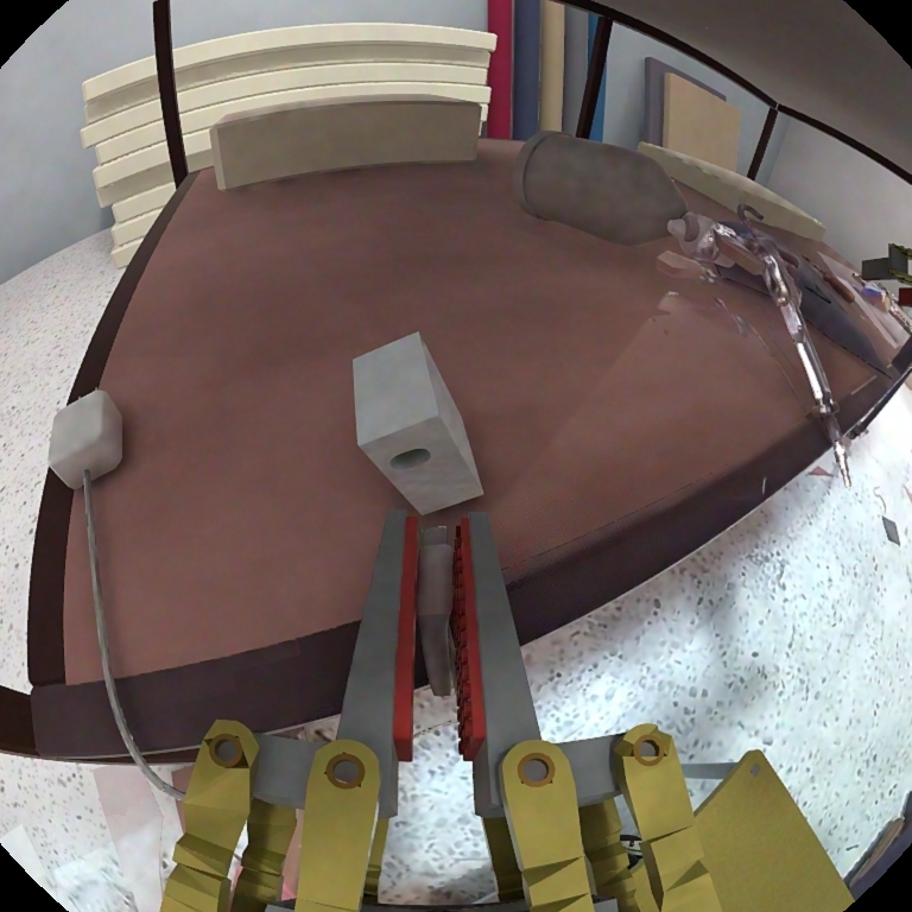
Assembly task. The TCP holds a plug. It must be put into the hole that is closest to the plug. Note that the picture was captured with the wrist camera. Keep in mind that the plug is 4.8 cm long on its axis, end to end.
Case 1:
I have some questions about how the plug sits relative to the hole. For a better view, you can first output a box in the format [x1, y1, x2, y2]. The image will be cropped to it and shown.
[340, 420, 600, 680]
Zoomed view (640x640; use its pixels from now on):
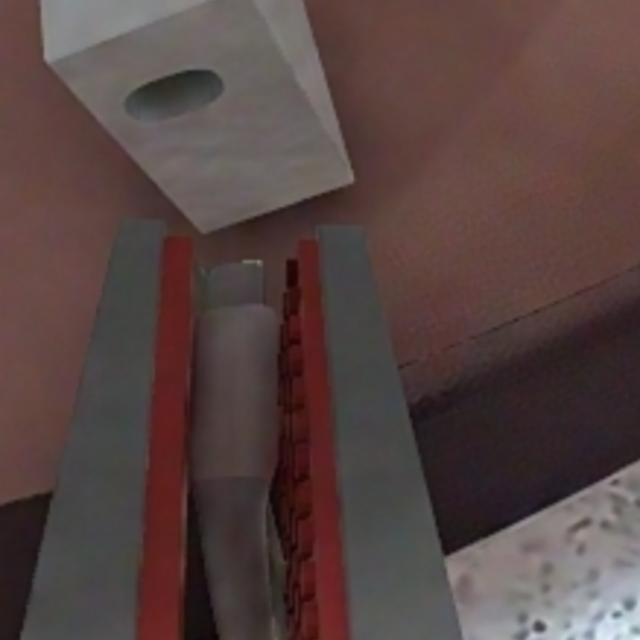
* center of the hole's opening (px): (173, 96)
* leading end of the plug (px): (235, 264)
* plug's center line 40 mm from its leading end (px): (239, 603)
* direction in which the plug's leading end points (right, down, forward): [-0.03, -0.80, 0.60]
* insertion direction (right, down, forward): [-0.20, -0.79, 0.58]
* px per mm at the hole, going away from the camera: 4.7
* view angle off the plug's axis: 63 degrees
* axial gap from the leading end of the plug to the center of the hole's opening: 23.2 mm
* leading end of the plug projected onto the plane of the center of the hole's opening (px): (204, 108)
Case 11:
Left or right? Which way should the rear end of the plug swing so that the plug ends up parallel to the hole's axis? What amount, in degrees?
right, 10 degrees
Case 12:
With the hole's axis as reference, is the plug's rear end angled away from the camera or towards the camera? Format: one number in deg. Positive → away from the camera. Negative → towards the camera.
-1
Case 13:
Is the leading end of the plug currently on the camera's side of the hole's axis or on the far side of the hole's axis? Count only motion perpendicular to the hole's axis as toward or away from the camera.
far side
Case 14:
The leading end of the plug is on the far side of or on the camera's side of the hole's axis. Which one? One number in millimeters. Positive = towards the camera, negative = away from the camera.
-3.8
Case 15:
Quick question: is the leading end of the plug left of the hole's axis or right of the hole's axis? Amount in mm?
right, 3.6 mm
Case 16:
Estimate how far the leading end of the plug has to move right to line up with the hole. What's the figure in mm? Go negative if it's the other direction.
-3.6
